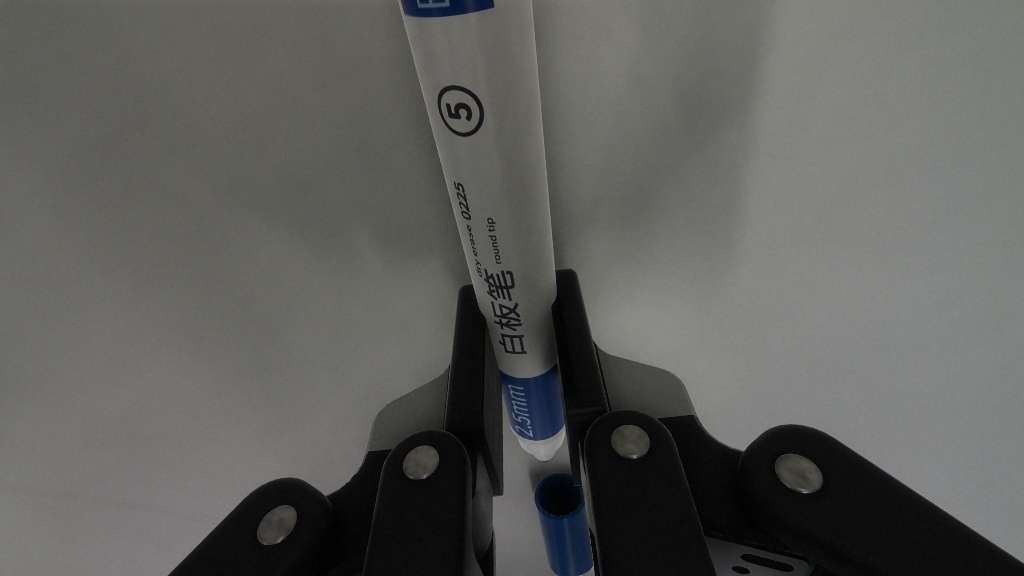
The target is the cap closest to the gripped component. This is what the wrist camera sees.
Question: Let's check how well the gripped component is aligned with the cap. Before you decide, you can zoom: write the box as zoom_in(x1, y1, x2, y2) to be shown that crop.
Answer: zoom_in(460, 360, 630, 530)
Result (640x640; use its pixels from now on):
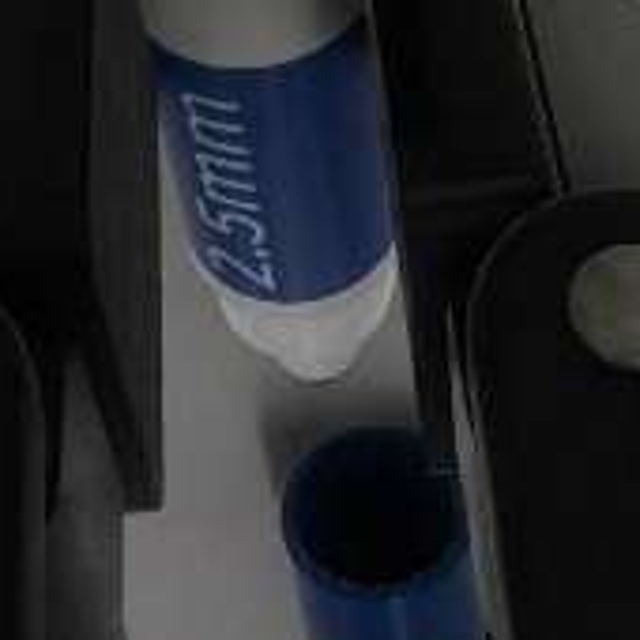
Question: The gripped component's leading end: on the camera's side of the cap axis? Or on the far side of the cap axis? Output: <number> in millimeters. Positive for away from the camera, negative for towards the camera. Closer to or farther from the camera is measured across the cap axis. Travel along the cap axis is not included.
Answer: 3.7
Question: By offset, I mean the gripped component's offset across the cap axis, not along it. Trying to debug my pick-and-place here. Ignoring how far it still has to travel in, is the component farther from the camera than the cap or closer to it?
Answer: Farther
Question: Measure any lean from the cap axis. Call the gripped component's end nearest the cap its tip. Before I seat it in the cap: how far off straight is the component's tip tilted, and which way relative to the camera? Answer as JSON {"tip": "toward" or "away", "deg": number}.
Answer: {"tip": "away", "deg": 14.1}
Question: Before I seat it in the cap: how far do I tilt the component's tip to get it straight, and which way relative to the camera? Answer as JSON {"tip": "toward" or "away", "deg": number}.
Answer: {"tip": "toward", "deg": 14.1}
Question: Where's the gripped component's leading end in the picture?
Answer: [321, 372]
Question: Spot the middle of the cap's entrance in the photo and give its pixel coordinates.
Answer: [376, 507]
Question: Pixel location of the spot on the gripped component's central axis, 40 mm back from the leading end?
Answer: [273, 93]
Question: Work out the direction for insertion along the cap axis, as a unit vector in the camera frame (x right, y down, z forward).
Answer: [0.16, 0.85, 0.50]
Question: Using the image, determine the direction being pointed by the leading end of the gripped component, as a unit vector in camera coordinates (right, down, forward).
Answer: [0.13, 0.71, 0.69]
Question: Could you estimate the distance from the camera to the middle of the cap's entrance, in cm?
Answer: 15.7 cm
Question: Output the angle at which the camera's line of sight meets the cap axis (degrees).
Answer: 35.3 degrees
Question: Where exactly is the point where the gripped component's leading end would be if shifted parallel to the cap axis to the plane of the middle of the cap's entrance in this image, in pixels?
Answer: [341, 473]
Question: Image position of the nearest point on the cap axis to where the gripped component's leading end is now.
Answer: [358, 404]
